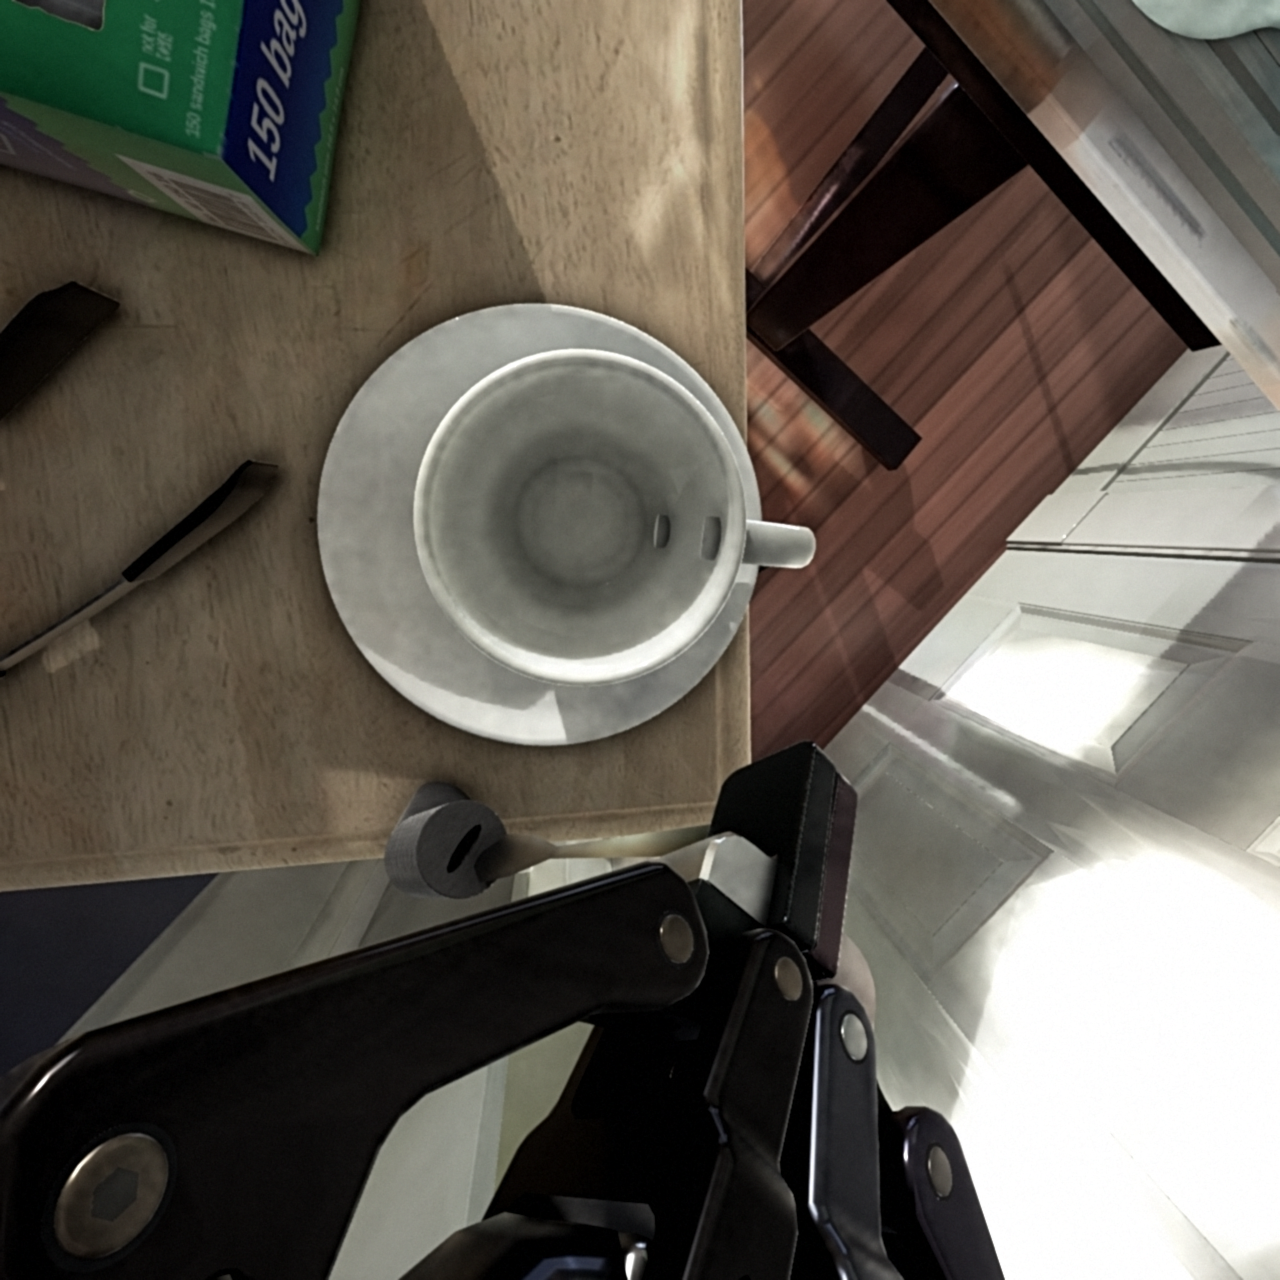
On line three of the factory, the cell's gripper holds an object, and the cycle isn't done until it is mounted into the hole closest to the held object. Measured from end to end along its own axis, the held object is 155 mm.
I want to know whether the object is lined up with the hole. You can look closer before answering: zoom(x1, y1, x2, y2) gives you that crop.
zoom(410, 780, 550, 920)
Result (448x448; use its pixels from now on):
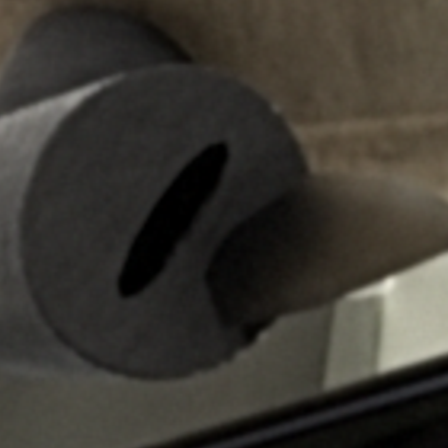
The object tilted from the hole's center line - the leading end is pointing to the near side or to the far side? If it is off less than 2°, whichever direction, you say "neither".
neither
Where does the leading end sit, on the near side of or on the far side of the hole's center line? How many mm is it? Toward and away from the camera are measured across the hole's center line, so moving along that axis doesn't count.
4 mm to the far side
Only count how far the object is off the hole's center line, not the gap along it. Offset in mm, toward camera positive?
-4 mm
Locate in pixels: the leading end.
(223, 251)
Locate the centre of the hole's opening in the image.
(174, 218)
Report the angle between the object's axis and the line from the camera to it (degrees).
19
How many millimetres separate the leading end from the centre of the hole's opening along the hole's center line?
3 mm
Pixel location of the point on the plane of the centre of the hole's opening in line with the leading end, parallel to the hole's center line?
(213, 252)
